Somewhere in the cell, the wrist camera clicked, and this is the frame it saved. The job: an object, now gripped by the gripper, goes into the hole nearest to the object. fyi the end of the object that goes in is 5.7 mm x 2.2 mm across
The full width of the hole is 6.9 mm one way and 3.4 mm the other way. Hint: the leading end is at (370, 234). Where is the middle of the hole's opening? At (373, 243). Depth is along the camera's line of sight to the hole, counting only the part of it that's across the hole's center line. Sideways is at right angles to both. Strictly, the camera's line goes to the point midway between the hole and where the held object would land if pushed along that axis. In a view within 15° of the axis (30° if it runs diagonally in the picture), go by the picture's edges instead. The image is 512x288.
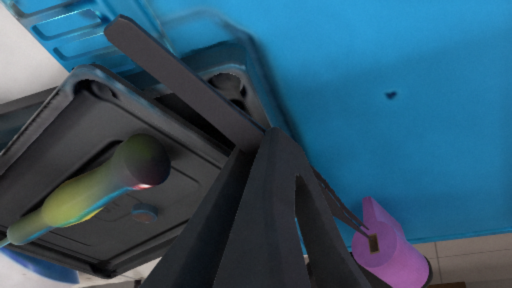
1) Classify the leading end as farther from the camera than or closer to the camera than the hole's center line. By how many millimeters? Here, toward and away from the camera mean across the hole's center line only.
1.9 mm farther
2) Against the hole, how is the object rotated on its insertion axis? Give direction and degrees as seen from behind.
Anticlockwise 7.2°
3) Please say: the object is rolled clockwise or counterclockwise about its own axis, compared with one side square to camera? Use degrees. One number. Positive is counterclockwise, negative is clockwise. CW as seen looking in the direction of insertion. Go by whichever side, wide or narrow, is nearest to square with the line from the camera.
-31.8
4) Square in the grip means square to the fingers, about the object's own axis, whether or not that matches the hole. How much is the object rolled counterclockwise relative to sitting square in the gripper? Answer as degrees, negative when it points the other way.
7.5
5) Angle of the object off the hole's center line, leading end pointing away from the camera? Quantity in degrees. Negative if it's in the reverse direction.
1.2
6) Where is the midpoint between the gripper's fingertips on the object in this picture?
(269, 144)
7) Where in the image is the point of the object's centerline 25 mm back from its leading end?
(340, 211)
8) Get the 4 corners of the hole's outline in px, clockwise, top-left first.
(368, 236), (376, 234), (378, 250), (370, 252)
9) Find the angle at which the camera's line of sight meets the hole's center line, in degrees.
31.7
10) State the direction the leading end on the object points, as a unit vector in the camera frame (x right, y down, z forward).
[0.61, 0.49, 0.62]
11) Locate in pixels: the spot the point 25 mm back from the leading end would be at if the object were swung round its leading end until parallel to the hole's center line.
(339, 209)
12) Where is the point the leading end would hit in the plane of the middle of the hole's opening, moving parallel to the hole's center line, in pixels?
(373, 237)
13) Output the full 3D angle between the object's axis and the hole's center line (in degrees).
1.3
